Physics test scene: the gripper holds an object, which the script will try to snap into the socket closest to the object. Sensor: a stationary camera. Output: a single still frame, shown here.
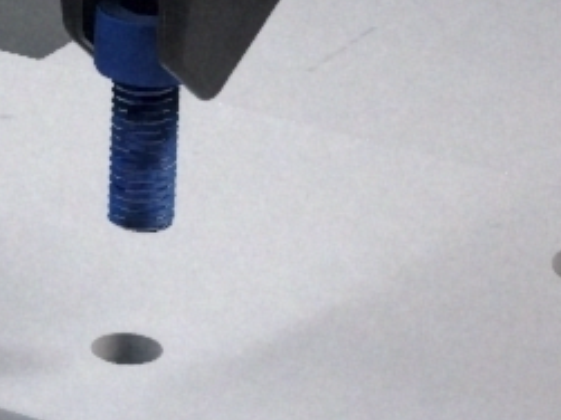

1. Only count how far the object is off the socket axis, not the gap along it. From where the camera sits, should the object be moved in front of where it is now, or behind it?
behind
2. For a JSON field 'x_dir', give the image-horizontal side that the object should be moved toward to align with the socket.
left
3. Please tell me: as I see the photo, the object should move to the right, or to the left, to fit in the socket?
To the left
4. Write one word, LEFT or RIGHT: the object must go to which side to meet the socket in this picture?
LEFT
